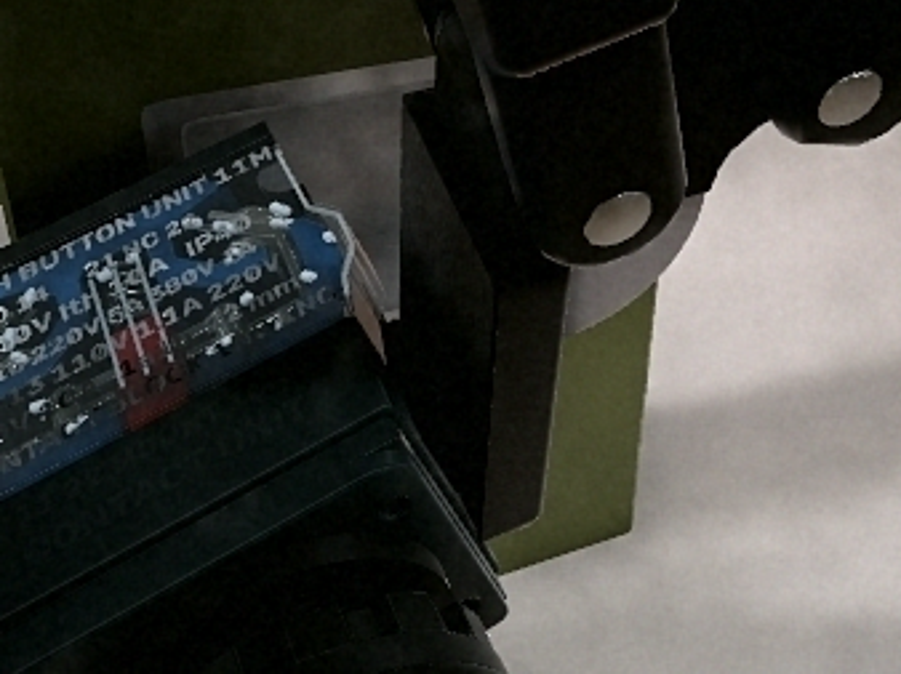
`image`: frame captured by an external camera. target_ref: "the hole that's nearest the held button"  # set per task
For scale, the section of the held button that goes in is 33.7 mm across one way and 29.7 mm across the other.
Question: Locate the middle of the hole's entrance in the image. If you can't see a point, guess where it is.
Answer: (379, 207)
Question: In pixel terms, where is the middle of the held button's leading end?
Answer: (162, 296)
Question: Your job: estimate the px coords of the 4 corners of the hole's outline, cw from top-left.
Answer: (179, 121), (550, 59), (541, 276), (210, 352)
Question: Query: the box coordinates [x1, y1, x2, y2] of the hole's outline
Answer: [179, 59, 550, 352]
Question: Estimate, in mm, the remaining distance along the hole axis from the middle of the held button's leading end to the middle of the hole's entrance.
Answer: 5 mm
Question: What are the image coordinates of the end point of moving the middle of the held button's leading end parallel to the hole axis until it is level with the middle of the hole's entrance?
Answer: (154, 258)
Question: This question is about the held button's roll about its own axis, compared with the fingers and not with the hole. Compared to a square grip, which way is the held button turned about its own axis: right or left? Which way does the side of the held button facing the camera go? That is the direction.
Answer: left
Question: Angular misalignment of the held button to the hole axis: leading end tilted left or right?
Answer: left
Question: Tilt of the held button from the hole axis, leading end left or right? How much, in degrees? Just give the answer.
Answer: left, 5°
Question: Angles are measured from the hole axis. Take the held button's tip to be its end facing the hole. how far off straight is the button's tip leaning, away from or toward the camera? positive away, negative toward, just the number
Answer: -2°
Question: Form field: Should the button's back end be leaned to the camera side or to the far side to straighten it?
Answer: The back end should be leaned 2° to the camera side.
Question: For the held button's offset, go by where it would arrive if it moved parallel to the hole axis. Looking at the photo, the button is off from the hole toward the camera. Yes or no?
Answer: Yes
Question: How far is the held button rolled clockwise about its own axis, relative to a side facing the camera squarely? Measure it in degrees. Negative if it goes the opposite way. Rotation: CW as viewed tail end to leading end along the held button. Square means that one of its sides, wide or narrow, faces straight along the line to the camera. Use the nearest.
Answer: -12
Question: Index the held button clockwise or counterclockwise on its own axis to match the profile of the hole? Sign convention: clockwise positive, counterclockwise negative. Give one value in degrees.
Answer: 19
